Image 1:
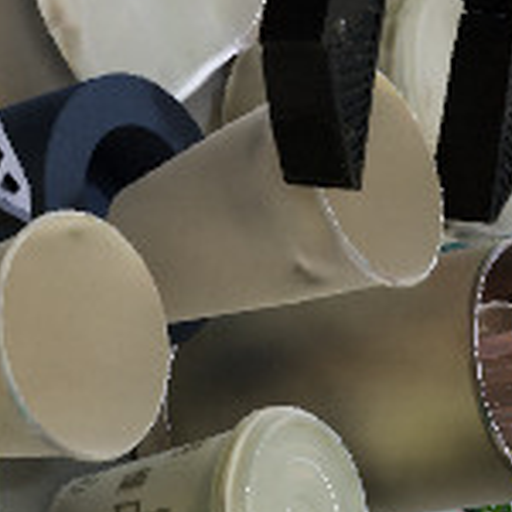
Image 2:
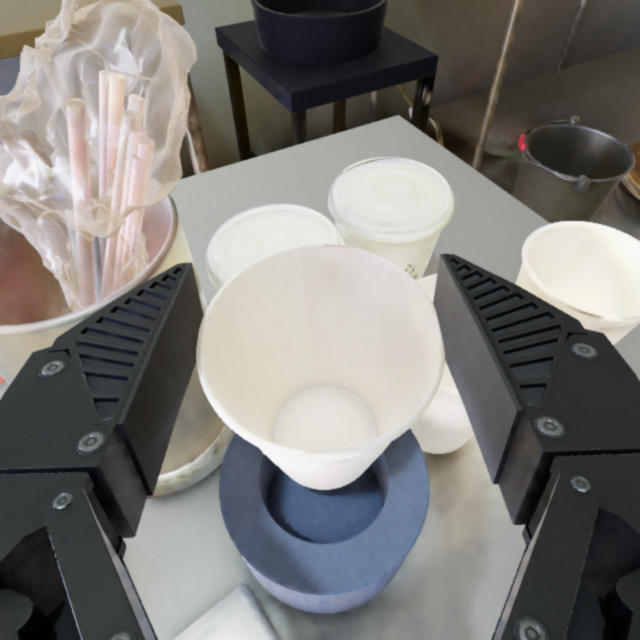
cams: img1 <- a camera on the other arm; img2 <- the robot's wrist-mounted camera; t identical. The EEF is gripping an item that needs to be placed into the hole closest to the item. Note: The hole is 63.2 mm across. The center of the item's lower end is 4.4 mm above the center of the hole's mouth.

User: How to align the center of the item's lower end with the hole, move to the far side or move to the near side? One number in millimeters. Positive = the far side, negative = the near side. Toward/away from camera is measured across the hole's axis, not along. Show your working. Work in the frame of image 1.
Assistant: Image 1: leading end at (153, 253), hole at (143, 209)
Image 2: leading end at (324, 436), hole at (324, 473)
Let g be the gap along the axis, d the offset away from image 1's camera, and s the offset downward in image 1
s ≈ 16.5 mm
In image 1 it looks -0.2 mm out along the axis: 0.77 g + 0.64 d - 0.01 s = -0.2
In image 2 it looks 0.3 mm across the axis (right is positive): -0.96 d - 0.29 s = 0.3
Solving: g = 4.4 mm, d = -5.3 mm
Final answer: 5.3
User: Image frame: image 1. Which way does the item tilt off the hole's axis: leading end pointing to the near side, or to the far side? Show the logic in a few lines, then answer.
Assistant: If it were straight, the item would be seen about 50° from end-on
It's seen about 53° from end-on
Its back end leans 53 - 50 = 3° to the far side, so its leading end points to the near side
Final answer: Near side
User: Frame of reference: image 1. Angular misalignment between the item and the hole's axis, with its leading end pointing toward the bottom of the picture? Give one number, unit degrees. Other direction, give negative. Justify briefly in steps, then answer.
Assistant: Leading end at (153, 253)
50 mm back along its center line: (261, 213)
If it were straight, that would be at (262, 228)
The difference has a component of 14.5 px toward the top of the picture
At about 2.89 px/mm, that's 14.5 / 2.89 = 5.0 mm
Its back end leans asin(5.0 / 50) = 6° that way, so its leading end points toward the bottom of the picture
Final answer: 6
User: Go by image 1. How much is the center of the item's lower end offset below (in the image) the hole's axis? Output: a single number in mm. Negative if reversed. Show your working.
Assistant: Leading end at (153, 253), hole at (143, 209)
Gap along the axis ≈ 4.4 mm
Pushed straight in, it lands at (144, 255)
Its miss has a component of 45.4 px toward the bottom of the picture
Scale that way ≈ 2.75 px/mm
Offset = 45.4 / 2.75 = 16.5 mm
Final answer: 16.5
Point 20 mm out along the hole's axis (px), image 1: (185, 198)
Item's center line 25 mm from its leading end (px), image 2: (323, 418)
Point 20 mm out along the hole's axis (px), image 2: (323, 457)
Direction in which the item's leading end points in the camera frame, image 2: [0.02, 0.55, 0.84]
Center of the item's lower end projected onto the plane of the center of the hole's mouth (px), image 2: (324, 440)
